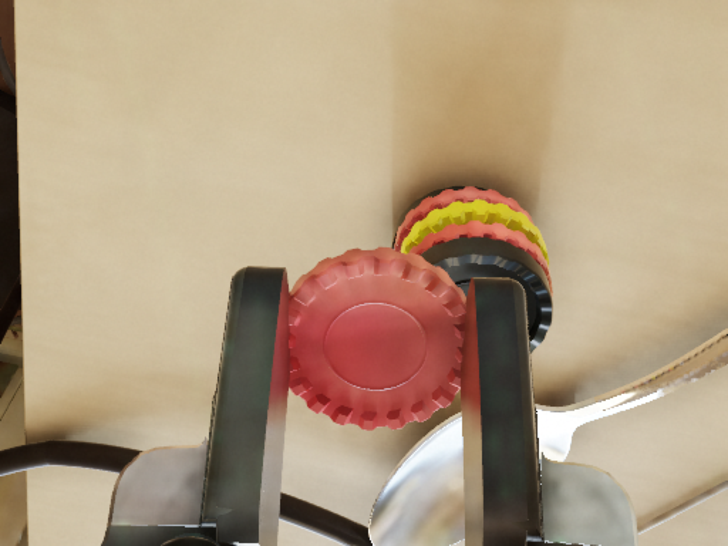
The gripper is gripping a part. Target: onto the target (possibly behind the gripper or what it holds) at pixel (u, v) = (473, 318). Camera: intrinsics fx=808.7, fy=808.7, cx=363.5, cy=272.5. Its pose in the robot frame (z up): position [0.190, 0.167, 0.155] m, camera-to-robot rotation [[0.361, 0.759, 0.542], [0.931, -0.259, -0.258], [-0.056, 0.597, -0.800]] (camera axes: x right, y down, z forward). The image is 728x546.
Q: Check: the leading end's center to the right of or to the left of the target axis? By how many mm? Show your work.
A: Leading end at (376, 333), target at (473, 318)
Gap along the axis ≈ 26.2 mm
Pushed straight on, it lands at (382, 242)
Its miss has a component of 89.7 px to the left
Scale that way ≈ 5.15 px/mm
Offset = 89.7 / 5.15 = 17.4 mm
Final answer: 17.4 mm left
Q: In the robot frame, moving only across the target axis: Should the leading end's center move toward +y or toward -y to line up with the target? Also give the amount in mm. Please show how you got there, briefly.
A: Move to the right ≈ 17.4 mm, along [0.31, 0.95, 0.00]
Move further from the camera ≈ 18.8 mm, along [0.95, -0.31, 0.00]
y: 17.4 × 0.95 + 18.8 × -0.31 = 10.7 mm
Final answer: 10.7 mm +y
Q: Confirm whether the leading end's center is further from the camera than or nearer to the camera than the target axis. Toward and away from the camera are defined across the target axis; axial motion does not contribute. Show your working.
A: Leading end at (376, 333), target at (473, 318)
Gap along the axis ≈ 26.2 mm
Pushed straight on, it lands at (382, 242)
Its miss has a component of 76.8 px nearer to the camera
Scale that way ≈ 4.08 px/mm
Offset = 76.8 / 4.08 = 18.8 mm
Final answer: Nearer
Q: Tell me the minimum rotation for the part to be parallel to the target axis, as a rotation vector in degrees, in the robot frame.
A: [5, 8, 0]
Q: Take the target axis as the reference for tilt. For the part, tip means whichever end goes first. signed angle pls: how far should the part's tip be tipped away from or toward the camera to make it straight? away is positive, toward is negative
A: -9°
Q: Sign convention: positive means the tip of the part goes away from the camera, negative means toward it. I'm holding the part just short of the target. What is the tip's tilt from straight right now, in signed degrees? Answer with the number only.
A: 9
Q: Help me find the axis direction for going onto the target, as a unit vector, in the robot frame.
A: [0.00, 0.00, -1.00]
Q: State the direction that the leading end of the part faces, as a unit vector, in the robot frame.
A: [0.14, -0.09, -0.99]
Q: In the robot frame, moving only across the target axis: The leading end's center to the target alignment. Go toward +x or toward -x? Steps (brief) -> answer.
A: Move to the right ≈ 17.4 mm, along [0.31, 0.95, 0.00]
Move further from the camera ≈ 18.8 mm, along [0.95, -0.31, 0.00]
x: 17.4 × 0.31 + 18.8 × 0.95 = 23.3 mm
Final answer: +x
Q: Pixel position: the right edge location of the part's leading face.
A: (474, 330)
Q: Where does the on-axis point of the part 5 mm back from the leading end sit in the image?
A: (375, 350)
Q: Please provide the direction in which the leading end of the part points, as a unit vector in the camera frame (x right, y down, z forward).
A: [0.03, -0.46, 0.89]
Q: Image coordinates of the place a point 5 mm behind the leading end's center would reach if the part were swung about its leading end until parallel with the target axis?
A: (374, 354)
